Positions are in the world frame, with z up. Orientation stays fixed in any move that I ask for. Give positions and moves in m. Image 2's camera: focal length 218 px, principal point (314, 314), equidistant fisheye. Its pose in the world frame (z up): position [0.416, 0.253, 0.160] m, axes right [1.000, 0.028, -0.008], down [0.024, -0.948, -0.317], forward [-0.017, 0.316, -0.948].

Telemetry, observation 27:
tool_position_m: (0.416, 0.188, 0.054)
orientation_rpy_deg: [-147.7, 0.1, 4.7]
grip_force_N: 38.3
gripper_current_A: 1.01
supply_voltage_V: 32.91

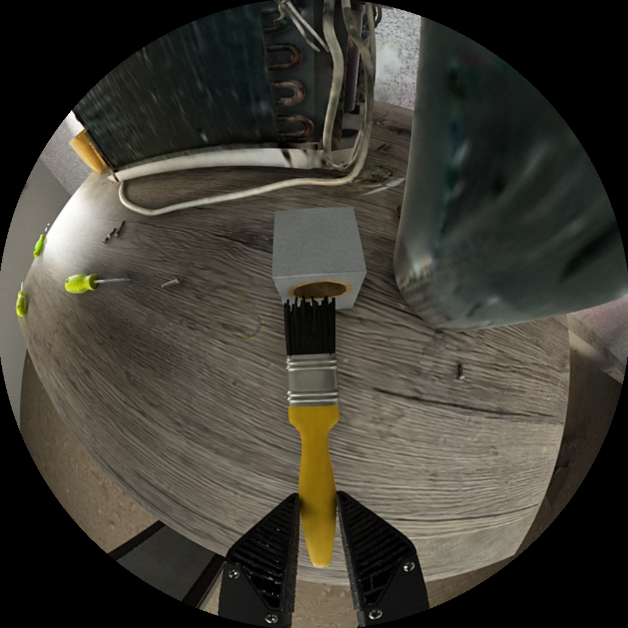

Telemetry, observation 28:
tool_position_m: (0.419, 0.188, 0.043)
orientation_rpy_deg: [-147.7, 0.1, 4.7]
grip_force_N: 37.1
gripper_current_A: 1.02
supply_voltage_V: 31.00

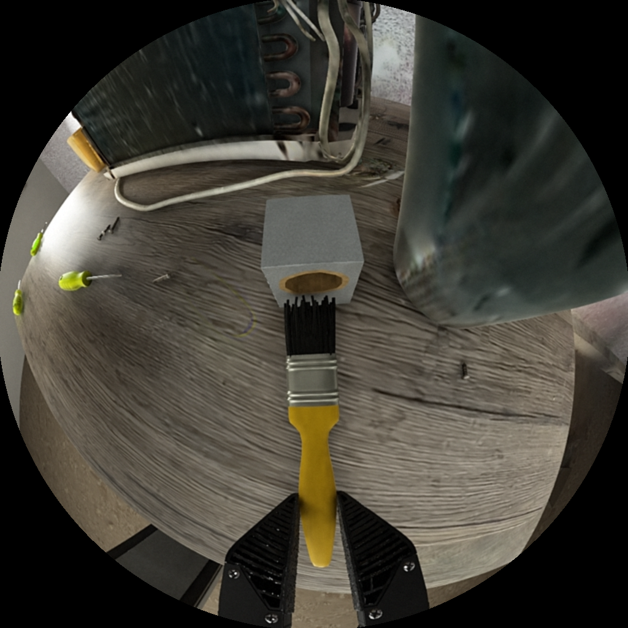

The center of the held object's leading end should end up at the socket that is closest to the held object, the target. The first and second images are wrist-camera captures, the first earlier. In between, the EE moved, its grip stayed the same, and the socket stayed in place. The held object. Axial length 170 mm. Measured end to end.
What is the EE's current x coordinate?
0.419 m

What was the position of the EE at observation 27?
(0.416, 0.188, 0.054)
